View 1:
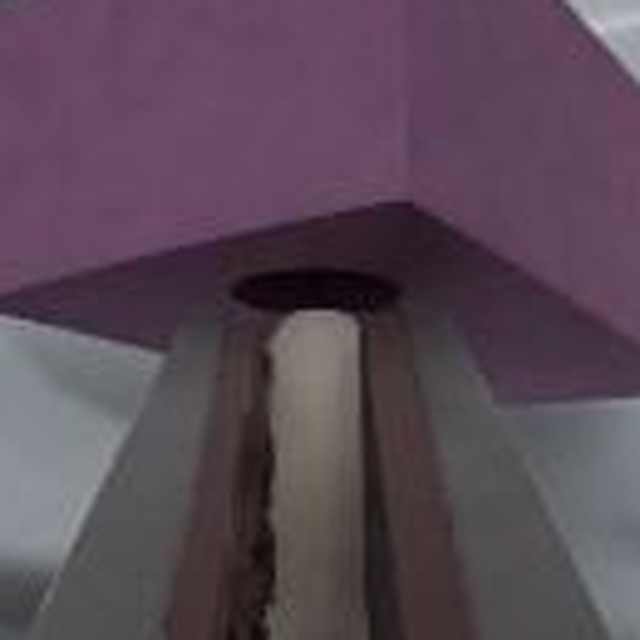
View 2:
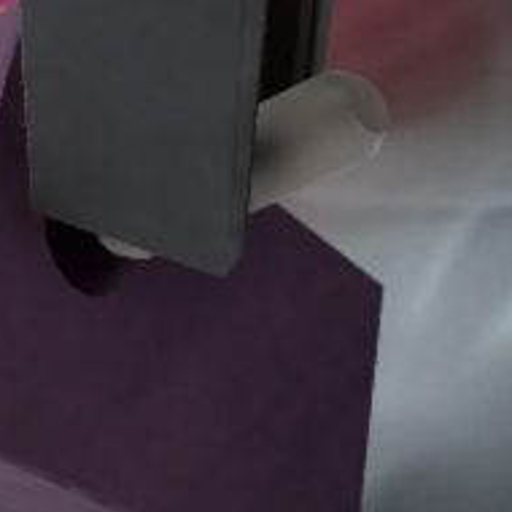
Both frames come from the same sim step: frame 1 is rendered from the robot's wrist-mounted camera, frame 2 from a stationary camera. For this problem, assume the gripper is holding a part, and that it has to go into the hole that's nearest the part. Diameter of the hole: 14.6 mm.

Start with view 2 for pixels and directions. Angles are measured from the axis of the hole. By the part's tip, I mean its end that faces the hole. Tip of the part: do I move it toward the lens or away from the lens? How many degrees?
Toward the lens, 5°
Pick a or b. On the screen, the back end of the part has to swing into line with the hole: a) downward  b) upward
a
